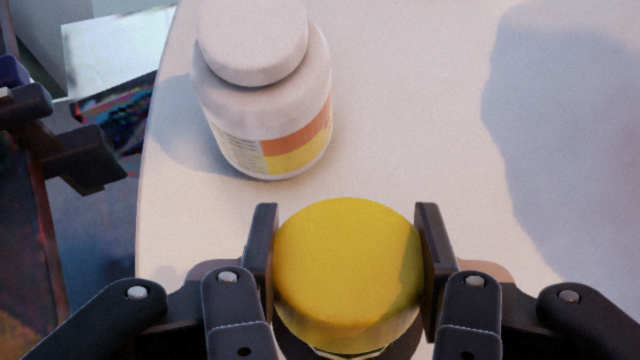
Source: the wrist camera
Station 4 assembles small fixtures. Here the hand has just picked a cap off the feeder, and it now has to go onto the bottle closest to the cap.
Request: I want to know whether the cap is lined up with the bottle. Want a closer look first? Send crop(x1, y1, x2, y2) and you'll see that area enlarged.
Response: crop(210, 100, 470, 360)
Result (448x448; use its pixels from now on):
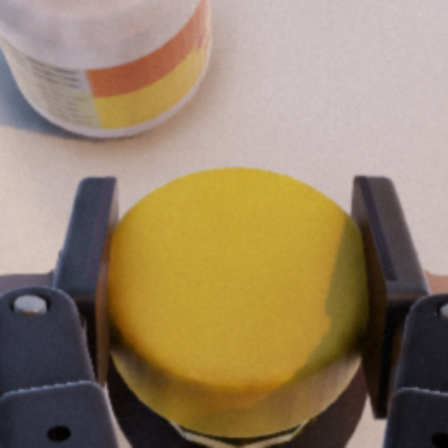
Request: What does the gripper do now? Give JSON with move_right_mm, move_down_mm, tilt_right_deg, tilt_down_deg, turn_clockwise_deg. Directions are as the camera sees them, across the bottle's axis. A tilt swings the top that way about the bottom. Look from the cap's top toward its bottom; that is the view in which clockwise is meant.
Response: {"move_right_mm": 0.7, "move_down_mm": 0.4, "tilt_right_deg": -1, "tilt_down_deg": 23, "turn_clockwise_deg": 0}
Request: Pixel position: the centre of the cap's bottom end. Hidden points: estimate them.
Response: (235, 324)
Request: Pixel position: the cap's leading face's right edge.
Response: (363, 325)
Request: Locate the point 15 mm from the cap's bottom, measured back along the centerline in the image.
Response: (237, 268)
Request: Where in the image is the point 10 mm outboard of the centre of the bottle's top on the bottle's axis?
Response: (239, 324)
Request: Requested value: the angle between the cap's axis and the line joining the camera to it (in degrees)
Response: 34.1 deg
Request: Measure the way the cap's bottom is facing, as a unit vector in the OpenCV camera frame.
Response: [0.00, 0.69, 0.72]
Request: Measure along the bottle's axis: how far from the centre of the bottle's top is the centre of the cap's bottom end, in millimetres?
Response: Unclear from nearly end-on: roughly 0 to 20 mm. A side view would settle it.
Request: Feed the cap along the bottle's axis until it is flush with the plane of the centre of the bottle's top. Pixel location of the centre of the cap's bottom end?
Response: (234, 333)
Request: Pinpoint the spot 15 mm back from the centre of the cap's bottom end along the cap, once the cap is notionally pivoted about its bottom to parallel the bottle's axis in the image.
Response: (236, 304)
